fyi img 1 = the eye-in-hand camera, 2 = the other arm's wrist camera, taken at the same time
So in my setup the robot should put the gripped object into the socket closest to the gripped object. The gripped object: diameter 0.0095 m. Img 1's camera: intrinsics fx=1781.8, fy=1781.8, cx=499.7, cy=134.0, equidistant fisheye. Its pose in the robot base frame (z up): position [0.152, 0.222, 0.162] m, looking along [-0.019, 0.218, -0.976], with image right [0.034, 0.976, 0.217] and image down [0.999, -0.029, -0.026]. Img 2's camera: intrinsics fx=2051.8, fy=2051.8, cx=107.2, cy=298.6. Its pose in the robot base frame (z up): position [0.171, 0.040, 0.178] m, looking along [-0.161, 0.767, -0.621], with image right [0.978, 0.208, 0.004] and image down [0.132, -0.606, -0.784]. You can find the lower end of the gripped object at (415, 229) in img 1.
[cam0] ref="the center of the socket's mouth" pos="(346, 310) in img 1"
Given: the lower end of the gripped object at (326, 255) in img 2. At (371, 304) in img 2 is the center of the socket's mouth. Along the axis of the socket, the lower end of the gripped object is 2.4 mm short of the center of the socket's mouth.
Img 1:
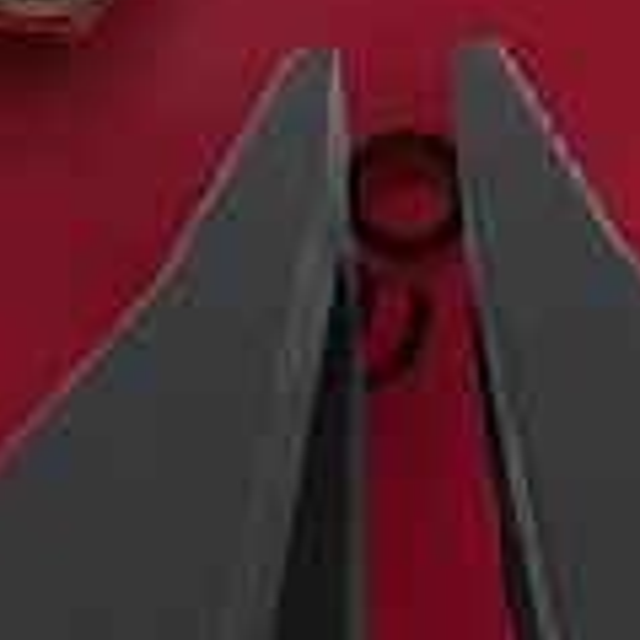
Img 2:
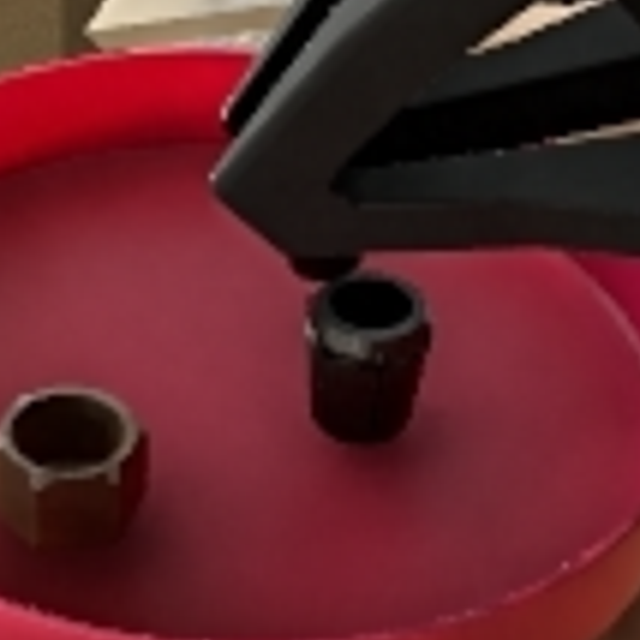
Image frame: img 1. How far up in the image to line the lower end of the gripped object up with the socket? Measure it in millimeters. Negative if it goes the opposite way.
-6.5

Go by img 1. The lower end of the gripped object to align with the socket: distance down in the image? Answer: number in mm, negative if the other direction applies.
6.5

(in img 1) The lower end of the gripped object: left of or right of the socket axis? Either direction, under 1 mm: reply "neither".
Right

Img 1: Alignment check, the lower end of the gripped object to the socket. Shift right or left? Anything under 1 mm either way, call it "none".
Left

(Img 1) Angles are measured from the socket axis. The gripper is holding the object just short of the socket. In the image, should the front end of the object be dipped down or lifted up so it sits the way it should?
up

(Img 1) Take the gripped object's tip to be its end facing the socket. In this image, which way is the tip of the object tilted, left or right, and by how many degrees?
Right, 12 degrees

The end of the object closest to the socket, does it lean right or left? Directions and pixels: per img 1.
It leans right.
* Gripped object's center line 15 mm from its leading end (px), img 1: (405, 192)
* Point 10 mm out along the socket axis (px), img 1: (364, 319)
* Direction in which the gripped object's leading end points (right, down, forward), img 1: [0.00, 0.23, 0.97]
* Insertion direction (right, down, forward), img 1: [-0.22, 0.03, 0.98]
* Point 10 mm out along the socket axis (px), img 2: (377, 238)
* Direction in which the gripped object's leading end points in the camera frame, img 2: [0.24, 0.65, 0.72]
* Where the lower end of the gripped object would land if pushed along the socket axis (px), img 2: (325, 270)
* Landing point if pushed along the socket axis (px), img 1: (410, 229)

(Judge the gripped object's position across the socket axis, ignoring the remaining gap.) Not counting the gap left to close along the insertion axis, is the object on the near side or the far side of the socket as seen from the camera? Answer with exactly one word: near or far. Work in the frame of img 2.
far

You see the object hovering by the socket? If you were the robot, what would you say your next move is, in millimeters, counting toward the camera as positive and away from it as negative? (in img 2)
+5.8 mm
